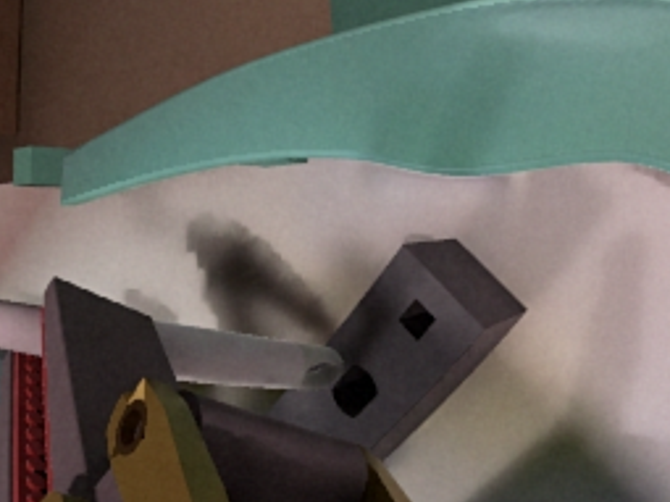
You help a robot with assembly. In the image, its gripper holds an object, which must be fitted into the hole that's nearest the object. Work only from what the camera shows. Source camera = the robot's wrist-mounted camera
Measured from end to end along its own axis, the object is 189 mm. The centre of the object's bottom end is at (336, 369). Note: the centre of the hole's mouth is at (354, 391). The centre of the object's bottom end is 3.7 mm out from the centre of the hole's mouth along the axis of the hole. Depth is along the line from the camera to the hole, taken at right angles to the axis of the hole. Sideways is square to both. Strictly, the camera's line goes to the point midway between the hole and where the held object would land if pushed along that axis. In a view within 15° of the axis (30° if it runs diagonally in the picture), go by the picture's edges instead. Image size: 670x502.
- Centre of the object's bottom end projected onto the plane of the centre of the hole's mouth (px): (343, 367)
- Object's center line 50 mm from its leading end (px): (221, 358)
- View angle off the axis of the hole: 36°
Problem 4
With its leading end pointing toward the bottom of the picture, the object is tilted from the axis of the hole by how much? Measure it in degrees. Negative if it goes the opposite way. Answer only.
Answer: 13
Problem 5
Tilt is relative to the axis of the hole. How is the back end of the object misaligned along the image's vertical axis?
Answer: Tilted up
